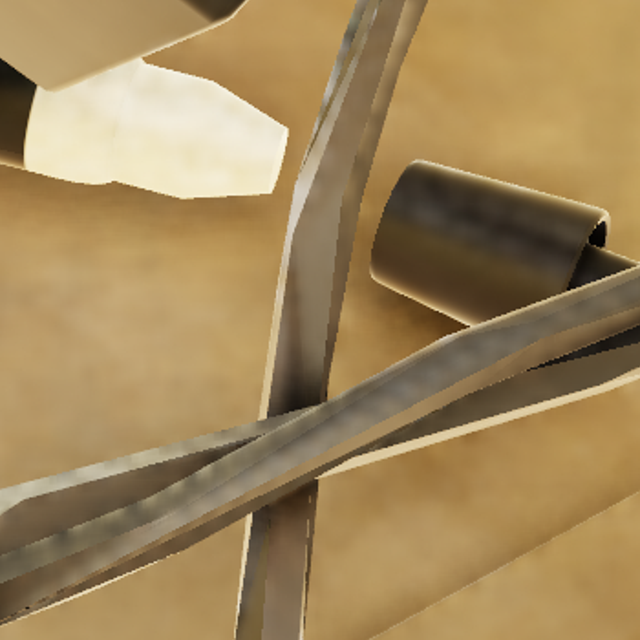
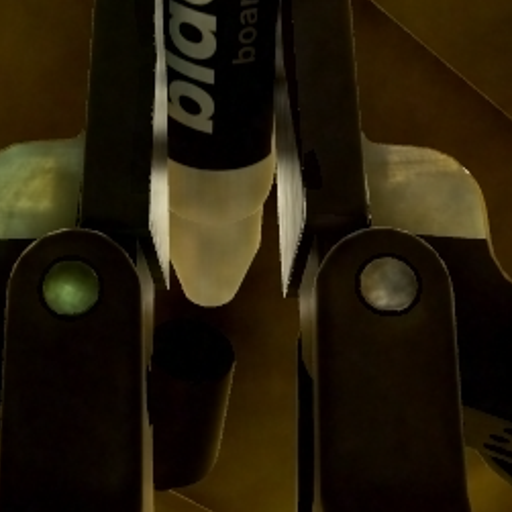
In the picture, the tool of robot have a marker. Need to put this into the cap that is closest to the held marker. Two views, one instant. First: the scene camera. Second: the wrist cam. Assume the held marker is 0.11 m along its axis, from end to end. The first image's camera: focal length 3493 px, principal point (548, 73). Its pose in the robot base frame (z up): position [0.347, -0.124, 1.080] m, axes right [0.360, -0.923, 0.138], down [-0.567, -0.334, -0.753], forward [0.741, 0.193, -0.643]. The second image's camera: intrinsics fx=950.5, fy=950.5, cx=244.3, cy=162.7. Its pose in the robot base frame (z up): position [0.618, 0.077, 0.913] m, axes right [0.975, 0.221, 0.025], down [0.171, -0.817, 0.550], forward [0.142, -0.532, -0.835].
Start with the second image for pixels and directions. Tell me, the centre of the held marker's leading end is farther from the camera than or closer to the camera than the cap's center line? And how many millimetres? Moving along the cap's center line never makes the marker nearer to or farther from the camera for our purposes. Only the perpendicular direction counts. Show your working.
The second image: leading end at (210, 288), cap at (190, 350)
The first image: leading end at (278, 160), cap at (397, 220)
Let g be the gap along the axis, d the offset away from the second image's camera, and s the offset to the right in the second image
s ≈ 0.5 mm
In the second image it looks 9.9 mm out along the axis: 0.73 g + 0.69 d = 9.9
In the first image it looks 15.7 mm out along the axis: 0.97 g - 0.18 d - 0.13 s = 15.7
Solving: g = 15.8 mm, d = -2.4 mm
Final answer: closer, 2.4 mm
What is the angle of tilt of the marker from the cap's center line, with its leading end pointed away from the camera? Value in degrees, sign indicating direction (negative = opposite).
4
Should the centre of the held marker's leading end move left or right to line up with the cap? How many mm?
left, 0.5 mm
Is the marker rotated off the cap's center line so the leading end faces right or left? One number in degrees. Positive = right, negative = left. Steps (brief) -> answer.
Leading end at (210, 288)
30 mm back along its center line: (215, 125)
If it were straight, that would be at (253, 125)
The difference has a component of 36.4 px left
At about 7.26 px/mm, that's 36.4 / 7.26 = 5.0 mm
Its rear end leans asin(5.0 / 30) = 10° that way, so its leading end points right
Final answer: 10
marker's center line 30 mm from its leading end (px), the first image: (35, 97)
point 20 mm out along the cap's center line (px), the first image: (244, 163)
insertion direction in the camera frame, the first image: [0.92, 0.33, -0.20]
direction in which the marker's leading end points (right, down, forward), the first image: [0.97, 0.25, -0.04]
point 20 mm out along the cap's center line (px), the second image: (215, 258)
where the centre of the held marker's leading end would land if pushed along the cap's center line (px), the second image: (190, 361)
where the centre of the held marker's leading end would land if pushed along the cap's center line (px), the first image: (399, 205)
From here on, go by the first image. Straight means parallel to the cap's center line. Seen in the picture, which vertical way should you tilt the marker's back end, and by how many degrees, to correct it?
Up, 6°
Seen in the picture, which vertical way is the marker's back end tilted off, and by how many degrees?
Down, 6°
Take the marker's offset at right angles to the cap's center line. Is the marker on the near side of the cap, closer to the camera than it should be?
Yes
